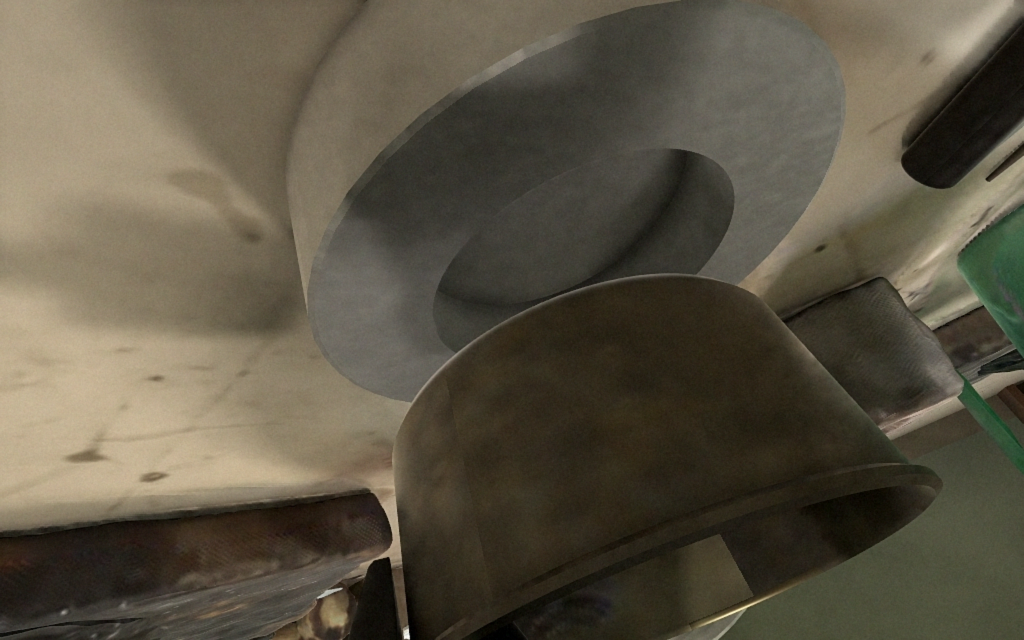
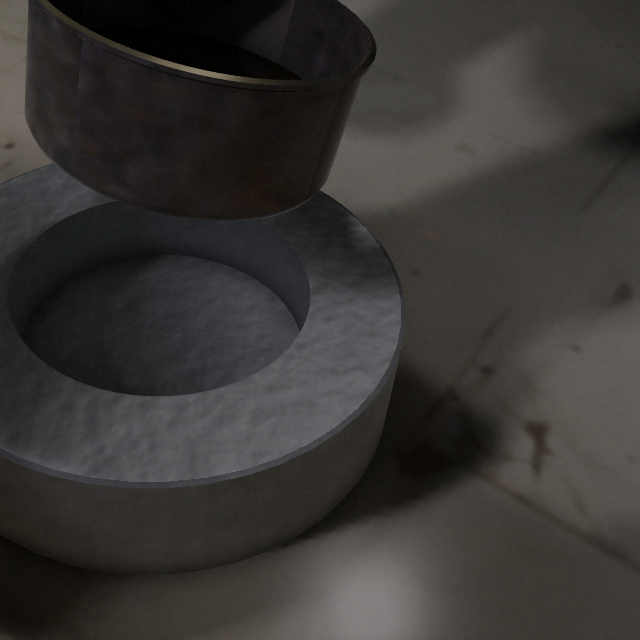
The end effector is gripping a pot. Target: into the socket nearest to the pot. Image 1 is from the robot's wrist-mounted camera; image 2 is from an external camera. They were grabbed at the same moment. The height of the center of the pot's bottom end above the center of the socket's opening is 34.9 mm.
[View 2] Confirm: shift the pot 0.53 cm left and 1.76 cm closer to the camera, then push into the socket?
No. Tilt the pot's rear end 9° left and 5° closer to the camera, pivoting on its leading end. Then make that move, and guide it straight in.

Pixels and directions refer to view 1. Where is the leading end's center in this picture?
[585, 409]

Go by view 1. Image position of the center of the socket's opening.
[586, 279]

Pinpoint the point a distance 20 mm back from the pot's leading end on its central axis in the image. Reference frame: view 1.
[624, 499]

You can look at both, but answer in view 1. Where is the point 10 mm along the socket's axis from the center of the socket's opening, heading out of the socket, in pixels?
[602, 310]

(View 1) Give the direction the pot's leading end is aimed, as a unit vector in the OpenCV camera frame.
[-0.27, -0.72, 0.64]

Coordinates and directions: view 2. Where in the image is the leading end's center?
[181, 142]

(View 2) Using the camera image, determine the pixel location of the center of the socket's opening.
[162, 285]

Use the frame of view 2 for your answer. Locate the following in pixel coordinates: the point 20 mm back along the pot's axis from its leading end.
[194, 72]

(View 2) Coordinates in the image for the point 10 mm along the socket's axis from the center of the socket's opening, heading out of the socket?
[162, 257]

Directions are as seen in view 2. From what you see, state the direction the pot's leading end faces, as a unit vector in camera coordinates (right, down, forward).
[-0.25, 0.77, 0.59]

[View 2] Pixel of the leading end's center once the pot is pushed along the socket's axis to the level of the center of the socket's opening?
[181, 244]

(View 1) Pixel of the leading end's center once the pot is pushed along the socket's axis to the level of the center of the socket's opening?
[526, 280]

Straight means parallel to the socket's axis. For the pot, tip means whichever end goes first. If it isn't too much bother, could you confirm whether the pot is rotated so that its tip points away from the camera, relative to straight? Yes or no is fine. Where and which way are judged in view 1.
Yes
